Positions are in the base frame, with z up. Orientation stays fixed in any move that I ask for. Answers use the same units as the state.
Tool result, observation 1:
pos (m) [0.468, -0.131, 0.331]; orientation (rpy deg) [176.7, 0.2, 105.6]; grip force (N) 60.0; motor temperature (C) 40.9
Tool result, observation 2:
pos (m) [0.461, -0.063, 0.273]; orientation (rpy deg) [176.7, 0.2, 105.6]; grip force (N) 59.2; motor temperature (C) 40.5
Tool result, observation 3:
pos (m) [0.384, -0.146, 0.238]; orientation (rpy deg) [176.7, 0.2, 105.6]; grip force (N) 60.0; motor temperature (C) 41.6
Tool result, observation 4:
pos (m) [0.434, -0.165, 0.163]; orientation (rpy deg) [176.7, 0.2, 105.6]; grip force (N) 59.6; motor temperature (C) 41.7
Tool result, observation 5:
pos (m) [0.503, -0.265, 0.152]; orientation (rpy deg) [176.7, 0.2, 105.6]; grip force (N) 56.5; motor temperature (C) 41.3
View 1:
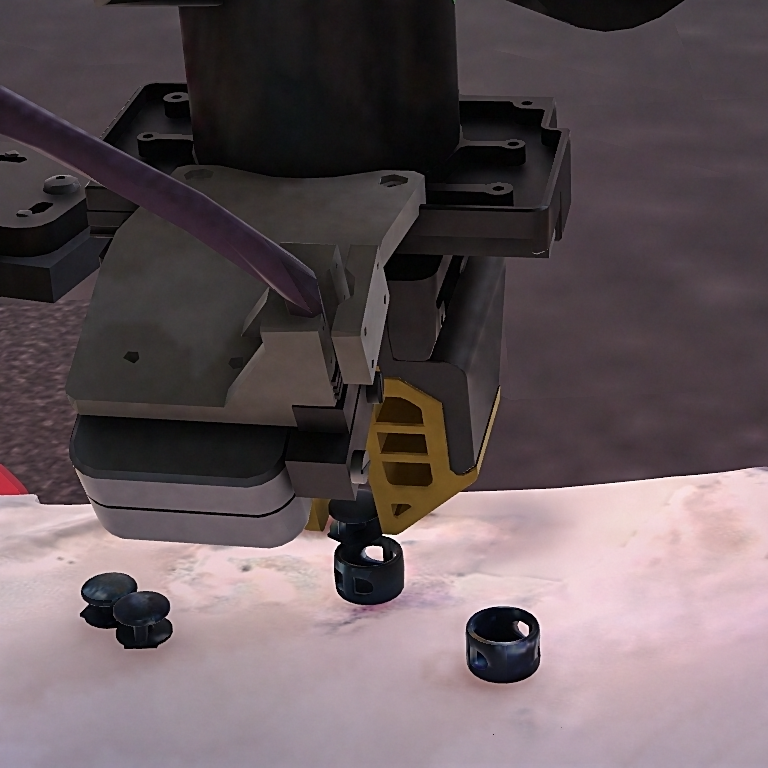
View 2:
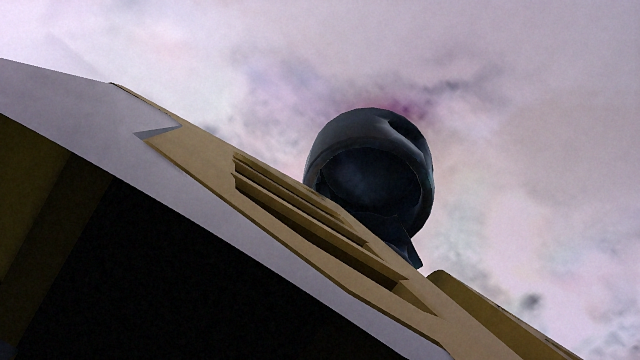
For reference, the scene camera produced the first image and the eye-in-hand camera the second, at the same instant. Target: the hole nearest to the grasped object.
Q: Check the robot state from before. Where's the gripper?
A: [0.503, -0.265, 0.152]
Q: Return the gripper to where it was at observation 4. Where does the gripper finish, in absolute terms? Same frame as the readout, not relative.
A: [0.434, -0.165, 0.163]
